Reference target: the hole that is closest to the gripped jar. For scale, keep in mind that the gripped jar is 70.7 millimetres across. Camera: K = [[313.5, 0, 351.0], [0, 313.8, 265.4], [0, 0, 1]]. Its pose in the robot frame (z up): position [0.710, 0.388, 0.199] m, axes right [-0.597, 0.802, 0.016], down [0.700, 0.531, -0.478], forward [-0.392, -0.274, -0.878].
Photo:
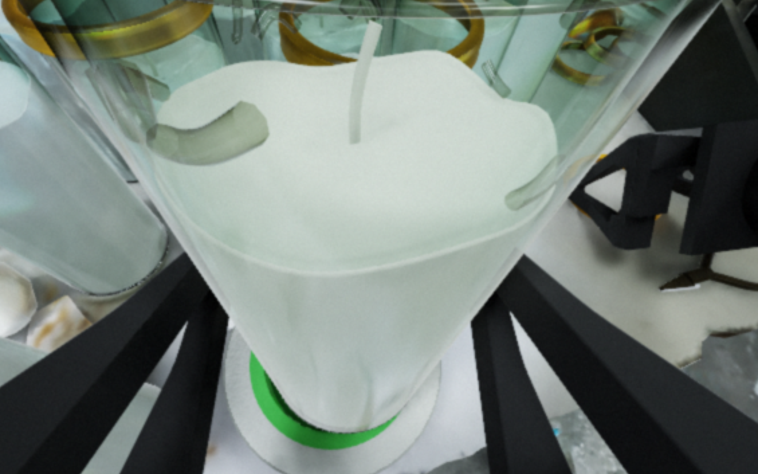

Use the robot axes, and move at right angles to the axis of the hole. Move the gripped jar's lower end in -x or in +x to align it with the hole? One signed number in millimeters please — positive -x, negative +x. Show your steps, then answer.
Move right ≈ -7.2 mm, along [-0.60, 0.80, 0.00]
Move down in the image ≈ -1.6 mm, along [0.80, 0.60, 0.00]
x: -7.2 × -0.6 + -1.6 × 0.8 = 3.0 mm
=> -3.0
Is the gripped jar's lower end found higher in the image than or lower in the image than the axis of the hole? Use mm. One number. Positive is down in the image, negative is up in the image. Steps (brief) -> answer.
Lower end at (347, 350), hole at (333, 354)
Gap along the axis ≈ 13.7 mm
Pushed straight in, it lands at (347, 357)
Its miss has a component of 3.0 px down in the image
Scale that way ≈ 1.96 px/mm
Offset = 3.0 / 1.96 = 1.5 mm
=> 1.5
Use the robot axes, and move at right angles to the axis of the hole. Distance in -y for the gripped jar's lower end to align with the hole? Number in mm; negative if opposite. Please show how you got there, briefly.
Move right ≈ -7.2 mm, along [-0.60, 0.80, 0.00]
Move down in the image ≈ -1.6 mm, along [0.80, 0.60, 0.00]
y: -7.2 × 0.8 + -1.6 × 0.6 = -6.7 mm
=> 6.7
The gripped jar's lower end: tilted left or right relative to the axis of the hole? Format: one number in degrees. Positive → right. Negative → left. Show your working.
Lower end at (347, 350)
50 mm back along its center line: (349, 300)
If it were straight, that would be at (347, 315)
The difference has a component of 1.3 px right
At about 2.9 px/mm, that's 1.3 / 2.9 = 0.4 mm
Its top leans asin(0.4 / 50) = 0° that way
=> 0
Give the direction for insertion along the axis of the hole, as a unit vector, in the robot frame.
[0.00, 0.00, -1.00]
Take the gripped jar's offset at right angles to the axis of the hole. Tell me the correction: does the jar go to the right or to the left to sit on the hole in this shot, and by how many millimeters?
To the left, 7.2 millimeters
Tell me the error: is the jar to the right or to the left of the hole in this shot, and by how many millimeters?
To the right, 7.2 millimeters
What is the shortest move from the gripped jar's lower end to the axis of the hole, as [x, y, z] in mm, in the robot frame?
[3.0, -6.7, 0.0]
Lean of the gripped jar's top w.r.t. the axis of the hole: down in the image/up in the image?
up
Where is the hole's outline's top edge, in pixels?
(335, 290)
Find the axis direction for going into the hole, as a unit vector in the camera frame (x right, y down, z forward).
[-0.02, 0.48, 0.88]
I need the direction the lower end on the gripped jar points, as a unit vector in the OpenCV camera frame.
[-0.03, 0.57, 0.82]
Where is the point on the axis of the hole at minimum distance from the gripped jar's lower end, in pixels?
(332, 347)
